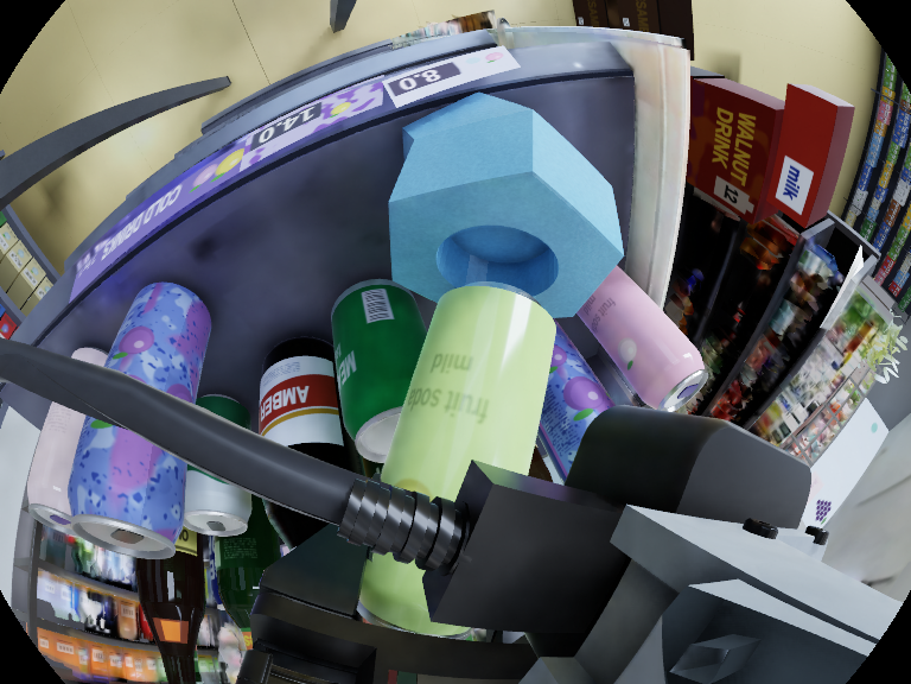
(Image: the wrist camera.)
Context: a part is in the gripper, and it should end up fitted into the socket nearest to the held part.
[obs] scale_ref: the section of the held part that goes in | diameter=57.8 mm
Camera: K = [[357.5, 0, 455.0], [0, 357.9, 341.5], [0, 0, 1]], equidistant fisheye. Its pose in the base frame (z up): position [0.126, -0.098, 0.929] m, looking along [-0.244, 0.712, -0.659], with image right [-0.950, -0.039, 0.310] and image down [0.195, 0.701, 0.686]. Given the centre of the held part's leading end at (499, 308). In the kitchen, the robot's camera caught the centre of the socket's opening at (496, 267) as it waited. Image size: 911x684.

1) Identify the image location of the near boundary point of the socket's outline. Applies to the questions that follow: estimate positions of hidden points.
(500, 225)
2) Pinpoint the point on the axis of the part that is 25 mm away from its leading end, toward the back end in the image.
(487, 354)
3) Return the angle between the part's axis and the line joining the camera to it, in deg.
59 deg
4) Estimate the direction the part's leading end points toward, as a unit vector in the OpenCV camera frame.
[0.26, -0.88, 0.40]
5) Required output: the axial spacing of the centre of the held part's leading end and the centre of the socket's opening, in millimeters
16 mm
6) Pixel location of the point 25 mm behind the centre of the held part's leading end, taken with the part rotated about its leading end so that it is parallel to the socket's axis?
(493, 355)
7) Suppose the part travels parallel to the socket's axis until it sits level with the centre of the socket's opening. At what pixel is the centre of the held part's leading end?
(502, 281)
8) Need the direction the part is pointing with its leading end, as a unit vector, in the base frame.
[-0.52, -0.34, -0.78]
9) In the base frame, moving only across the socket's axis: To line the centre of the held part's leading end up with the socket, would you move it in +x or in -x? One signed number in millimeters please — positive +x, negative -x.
5
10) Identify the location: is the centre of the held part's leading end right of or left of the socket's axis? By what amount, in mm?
Right, 3 mm
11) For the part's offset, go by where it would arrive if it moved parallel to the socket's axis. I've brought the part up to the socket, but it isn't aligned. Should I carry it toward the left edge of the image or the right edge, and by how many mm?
The left edge, 3 mm
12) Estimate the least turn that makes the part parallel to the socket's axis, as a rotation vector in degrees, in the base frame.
[1, -6, 2]
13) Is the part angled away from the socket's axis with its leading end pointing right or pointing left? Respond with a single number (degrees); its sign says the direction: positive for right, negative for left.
7
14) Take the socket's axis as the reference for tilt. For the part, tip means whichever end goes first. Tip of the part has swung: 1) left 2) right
2
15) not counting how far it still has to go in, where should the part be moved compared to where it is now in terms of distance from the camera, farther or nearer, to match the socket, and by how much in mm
nearer, 11 mm
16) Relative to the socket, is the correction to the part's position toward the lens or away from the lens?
Toward the lens
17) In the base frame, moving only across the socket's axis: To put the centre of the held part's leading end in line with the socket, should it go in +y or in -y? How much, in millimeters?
-y, 10 mm
